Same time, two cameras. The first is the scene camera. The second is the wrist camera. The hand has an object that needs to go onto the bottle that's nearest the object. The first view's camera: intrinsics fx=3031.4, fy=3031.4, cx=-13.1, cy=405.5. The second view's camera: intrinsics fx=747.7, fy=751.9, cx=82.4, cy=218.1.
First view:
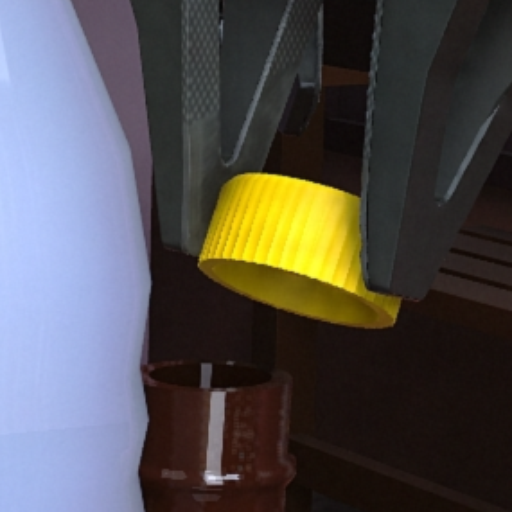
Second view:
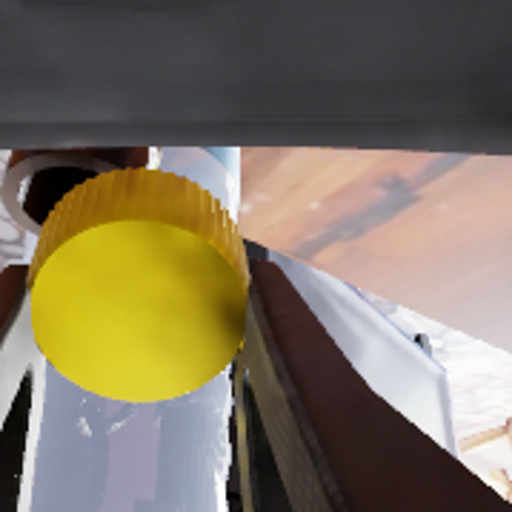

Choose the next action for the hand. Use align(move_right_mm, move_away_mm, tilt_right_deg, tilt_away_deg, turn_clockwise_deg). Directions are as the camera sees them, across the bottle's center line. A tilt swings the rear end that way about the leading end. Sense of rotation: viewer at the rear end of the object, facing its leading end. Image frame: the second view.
align(-11.5, 5.7, -1, 26, 0)
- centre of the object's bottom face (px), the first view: [295, 293]
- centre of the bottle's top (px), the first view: [210, 375]
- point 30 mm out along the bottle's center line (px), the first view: [215, 182]
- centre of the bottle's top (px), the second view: [74, 204]
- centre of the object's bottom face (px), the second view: [139, 263]
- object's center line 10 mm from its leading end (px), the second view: [137, 300]
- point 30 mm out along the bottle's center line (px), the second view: [43, 368]
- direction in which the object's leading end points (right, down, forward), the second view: [0.09, -0.46, 0.89]
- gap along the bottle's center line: 13.5 mm
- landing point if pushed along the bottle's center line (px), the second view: [147, 193]
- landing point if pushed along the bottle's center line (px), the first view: [293, 380]
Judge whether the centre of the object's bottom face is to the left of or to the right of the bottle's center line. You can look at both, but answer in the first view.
right
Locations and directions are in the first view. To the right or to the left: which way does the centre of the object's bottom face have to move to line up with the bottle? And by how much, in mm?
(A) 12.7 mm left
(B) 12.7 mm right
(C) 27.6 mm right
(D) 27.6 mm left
A
